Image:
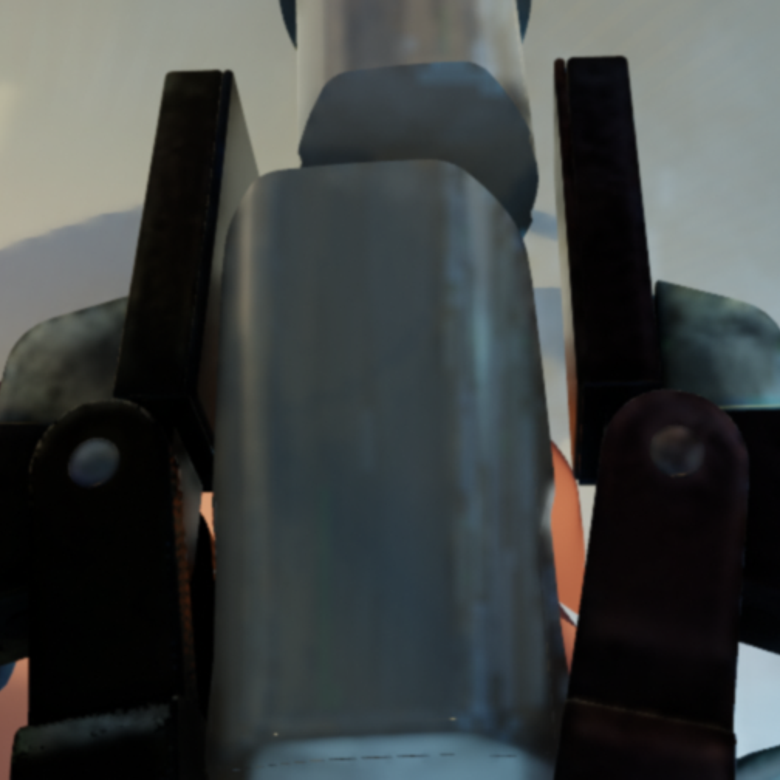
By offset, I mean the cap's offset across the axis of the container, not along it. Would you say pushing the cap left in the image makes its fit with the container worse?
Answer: Yes
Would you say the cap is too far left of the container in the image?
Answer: Yes
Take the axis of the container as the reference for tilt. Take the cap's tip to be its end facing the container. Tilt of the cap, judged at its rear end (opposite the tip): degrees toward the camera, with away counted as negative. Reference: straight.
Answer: -6°
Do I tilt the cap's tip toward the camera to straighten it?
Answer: No.
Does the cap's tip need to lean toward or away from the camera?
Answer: It needs to lean away from the camera.
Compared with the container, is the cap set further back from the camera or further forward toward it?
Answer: Further forward
